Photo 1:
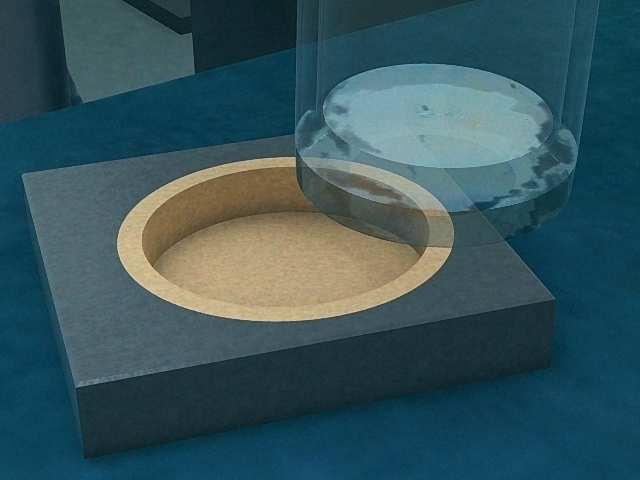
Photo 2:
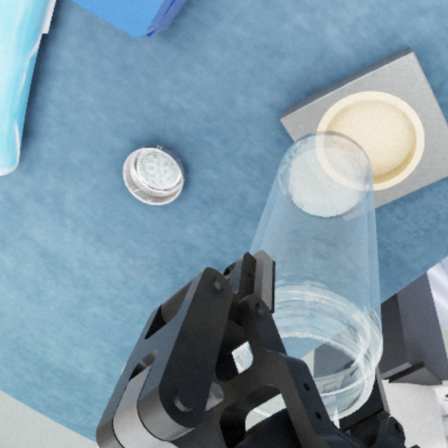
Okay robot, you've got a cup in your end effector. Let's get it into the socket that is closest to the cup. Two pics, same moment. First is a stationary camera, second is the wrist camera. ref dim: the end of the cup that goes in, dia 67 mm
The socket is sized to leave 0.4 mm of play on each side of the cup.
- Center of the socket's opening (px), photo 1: (285, 230)
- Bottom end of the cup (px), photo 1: (432, 175)
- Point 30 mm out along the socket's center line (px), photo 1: (281, 114)
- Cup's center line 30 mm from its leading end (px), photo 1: (441, 62)
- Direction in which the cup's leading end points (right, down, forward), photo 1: [-0.02, 0.85, 0.53]
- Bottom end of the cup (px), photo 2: (326, 172)
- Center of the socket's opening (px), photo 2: (370, 143)
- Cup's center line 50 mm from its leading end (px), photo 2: (321, 207)
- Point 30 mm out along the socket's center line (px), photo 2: (374, 161)
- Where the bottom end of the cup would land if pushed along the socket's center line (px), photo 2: (326, 168)
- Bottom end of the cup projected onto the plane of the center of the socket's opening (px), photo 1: (432, 201)
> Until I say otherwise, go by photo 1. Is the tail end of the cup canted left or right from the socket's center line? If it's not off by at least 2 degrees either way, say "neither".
Right
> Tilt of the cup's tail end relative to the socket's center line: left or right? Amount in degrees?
Right, 3 degrees
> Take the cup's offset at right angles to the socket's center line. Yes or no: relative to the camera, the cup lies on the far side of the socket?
Yes
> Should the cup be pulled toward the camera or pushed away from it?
pulled
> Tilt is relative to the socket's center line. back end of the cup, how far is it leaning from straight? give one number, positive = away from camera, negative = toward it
-3°
